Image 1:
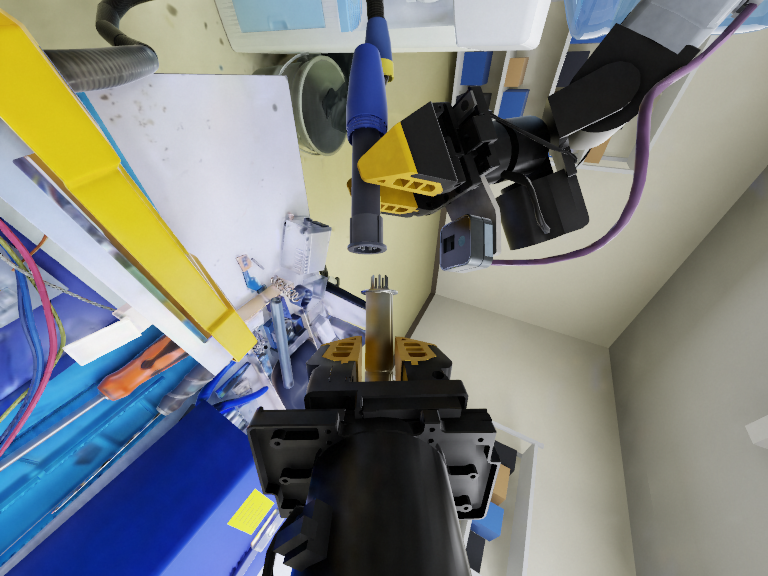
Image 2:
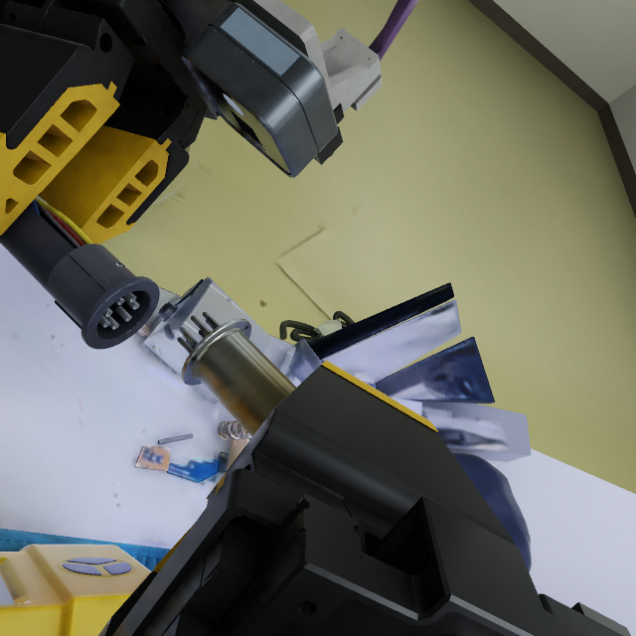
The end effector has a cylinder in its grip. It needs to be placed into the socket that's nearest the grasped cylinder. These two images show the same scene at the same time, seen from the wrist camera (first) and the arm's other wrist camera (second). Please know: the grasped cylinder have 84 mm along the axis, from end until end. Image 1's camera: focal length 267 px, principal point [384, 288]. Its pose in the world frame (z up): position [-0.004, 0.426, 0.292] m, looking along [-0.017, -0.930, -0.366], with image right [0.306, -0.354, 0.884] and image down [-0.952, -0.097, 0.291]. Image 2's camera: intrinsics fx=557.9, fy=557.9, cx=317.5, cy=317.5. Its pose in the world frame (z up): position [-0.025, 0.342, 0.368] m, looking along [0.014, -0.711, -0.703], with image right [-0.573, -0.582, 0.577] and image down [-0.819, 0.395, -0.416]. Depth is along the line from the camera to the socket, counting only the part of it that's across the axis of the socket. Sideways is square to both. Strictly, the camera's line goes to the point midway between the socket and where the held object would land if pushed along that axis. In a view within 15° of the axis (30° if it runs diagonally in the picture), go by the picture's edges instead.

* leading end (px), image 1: [379, 276]
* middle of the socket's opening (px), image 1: [367, 250]
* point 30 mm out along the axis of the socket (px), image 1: [367, 289]
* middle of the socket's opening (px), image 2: [124, 315]
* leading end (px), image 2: [192, 326]
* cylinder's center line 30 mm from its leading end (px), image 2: [250, 387]
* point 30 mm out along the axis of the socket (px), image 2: [184, 374]
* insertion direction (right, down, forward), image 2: [-0.73, -0.64, 0.25]
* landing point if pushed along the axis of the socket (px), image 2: [156, 292]
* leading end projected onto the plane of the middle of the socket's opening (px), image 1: [379, 253]
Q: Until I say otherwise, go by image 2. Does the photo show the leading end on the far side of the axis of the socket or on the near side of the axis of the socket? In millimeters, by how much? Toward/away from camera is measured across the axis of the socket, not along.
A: far side, 3.2 mm
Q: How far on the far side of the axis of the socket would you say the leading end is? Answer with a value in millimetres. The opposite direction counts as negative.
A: +3.2
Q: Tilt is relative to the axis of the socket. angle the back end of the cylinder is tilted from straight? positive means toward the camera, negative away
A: +3°
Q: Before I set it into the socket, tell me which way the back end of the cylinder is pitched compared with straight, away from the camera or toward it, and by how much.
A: Toward the camera by 3°
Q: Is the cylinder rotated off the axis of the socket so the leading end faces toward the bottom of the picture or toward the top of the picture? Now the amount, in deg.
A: up, 3°
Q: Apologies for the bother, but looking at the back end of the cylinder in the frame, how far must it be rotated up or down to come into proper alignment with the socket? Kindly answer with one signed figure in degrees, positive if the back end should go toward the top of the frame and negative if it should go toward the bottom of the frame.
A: +3°
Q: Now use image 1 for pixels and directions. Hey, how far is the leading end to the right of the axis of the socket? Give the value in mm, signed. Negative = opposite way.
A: +9.5
